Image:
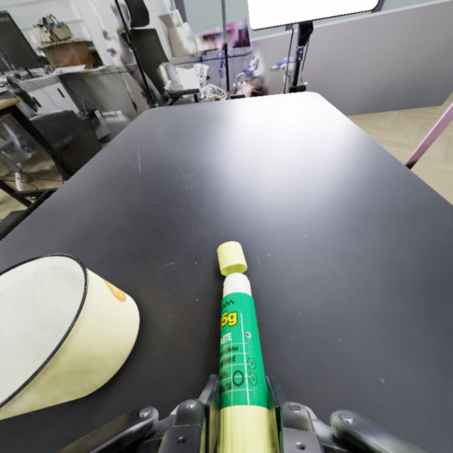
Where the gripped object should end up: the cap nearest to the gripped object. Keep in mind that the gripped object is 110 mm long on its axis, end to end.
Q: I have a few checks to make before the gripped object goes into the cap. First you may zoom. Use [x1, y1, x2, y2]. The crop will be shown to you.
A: [150, 220, 340, 410]
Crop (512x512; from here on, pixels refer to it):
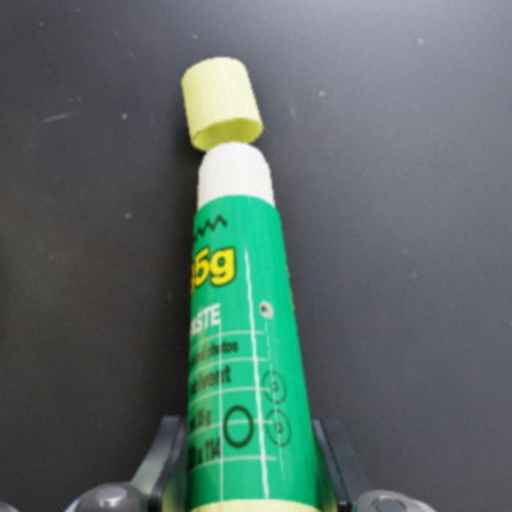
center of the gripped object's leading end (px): [233, 163]
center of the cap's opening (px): [227, 136]
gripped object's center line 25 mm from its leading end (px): [236, 221]
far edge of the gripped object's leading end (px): [236, 184]
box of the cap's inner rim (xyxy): [194, 119, 259, 151]
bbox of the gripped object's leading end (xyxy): [202, 141, 265, 184]
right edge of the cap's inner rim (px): [260, 128]
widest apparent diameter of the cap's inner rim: 66 px
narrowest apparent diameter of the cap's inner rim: 28 px
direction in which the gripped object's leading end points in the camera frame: [0.00, -0.52, 0.86]
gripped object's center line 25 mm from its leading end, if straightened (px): [248, 231]
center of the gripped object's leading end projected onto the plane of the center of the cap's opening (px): [226, 134]

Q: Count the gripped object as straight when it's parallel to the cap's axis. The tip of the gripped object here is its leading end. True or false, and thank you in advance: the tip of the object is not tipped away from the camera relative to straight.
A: False

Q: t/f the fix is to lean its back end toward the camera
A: false

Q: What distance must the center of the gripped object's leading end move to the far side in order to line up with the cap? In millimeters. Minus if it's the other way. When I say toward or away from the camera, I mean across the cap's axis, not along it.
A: 2.0

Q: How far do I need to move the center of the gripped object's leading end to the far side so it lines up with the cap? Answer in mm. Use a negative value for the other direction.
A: 2.0

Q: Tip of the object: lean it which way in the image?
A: Left

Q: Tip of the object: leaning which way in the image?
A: Right
